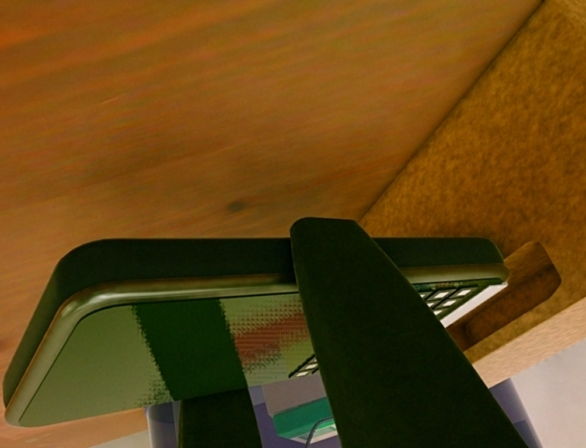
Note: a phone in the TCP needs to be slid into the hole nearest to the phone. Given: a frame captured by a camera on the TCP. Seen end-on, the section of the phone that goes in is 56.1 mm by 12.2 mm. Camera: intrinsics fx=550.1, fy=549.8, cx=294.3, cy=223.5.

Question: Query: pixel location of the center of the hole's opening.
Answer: [474, 313]
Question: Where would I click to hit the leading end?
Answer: [445, 303]
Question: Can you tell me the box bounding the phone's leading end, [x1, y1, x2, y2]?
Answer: [394, 246, 511, 350]
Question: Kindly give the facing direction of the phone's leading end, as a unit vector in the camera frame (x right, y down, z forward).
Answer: [0.86, -0.01, 0.51]
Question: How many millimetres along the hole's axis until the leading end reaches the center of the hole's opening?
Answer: 7.0 mm
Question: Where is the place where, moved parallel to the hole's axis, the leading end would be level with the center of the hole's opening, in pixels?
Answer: [464, 302]
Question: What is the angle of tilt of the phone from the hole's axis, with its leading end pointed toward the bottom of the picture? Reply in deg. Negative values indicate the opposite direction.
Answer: -1
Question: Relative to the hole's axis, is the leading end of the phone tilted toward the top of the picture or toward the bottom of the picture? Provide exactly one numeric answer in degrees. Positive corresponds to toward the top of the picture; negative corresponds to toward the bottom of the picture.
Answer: +1
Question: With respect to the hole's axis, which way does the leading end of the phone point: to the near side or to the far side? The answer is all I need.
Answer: Far side
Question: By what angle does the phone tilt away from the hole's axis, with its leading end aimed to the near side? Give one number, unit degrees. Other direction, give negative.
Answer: -4
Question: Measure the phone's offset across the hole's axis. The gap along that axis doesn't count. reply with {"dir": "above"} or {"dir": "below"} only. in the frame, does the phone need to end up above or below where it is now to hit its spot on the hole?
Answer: {"dir": "below"}
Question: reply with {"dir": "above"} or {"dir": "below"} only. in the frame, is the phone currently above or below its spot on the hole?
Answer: {"dir": "above"}
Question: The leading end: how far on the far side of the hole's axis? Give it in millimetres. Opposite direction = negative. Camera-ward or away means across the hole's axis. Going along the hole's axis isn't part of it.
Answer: +2.9
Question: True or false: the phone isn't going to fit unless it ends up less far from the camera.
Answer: True
